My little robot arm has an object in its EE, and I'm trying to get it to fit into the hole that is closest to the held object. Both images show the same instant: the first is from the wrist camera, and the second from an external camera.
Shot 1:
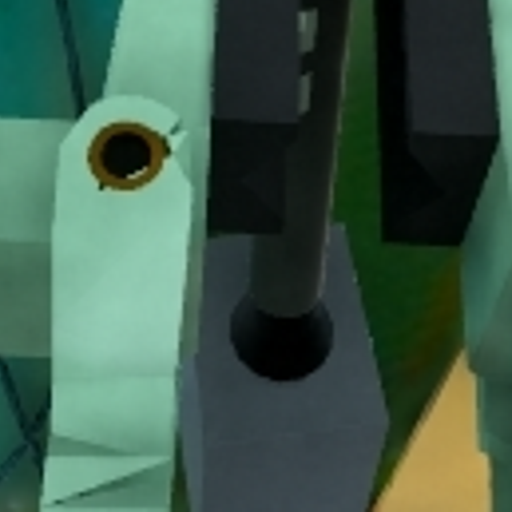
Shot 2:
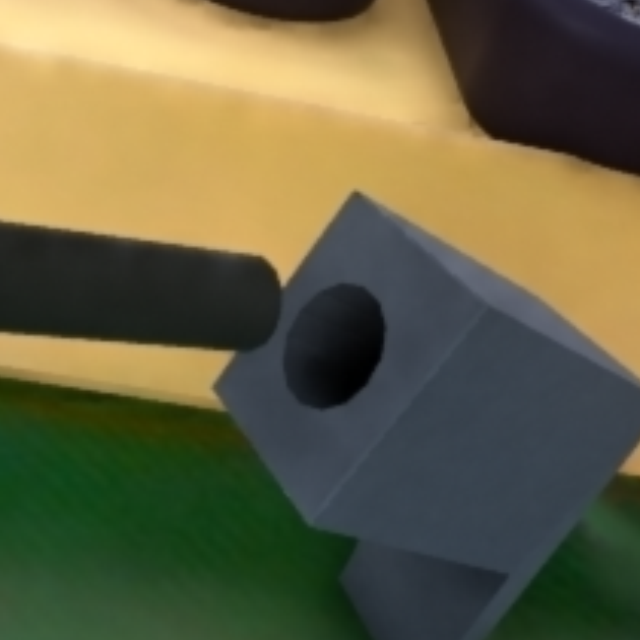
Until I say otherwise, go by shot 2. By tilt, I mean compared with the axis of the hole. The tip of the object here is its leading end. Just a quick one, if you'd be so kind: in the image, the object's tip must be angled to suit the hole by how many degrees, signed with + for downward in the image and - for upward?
+14°

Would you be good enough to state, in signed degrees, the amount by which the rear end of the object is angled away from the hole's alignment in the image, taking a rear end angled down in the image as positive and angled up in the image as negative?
+14°

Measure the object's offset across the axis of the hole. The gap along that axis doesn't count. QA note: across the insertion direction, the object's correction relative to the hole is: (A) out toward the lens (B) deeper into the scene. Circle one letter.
B

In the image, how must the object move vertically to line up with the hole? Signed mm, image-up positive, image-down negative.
-1.1 mm

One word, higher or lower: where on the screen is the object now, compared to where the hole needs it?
higher

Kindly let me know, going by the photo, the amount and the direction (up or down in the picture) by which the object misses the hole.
Up, 1.1 mm

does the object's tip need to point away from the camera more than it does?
yes

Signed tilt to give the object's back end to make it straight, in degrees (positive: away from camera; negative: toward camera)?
-8°
